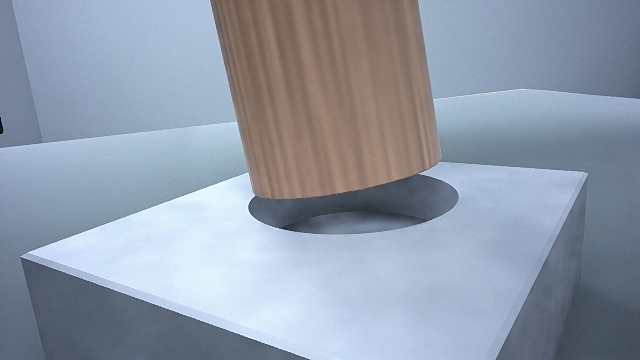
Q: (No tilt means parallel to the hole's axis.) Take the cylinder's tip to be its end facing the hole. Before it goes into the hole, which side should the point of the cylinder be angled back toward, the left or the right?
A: It should be angled back toward the left.

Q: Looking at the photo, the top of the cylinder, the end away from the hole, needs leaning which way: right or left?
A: right

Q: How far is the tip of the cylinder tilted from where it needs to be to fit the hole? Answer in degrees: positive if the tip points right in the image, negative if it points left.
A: +7°

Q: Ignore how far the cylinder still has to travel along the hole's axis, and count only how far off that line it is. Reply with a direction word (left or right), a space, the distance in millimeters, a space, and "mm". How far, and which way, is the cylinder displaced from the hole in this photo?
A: left 1.0 mm

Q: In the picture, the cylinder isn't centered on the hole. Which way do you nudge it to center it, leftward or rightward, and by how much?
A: Rightward, 1.0 mm

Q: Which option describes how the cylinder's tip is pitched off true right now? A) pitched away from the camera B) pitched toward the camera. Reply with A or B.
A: B

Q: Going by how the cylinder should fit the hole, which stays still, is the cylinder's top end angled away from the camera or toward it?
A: The top end is angled 5 degrees away from the camera.

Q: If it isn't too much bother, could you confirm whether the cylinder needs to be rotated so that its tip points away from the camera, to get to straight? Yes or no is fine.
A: Yes
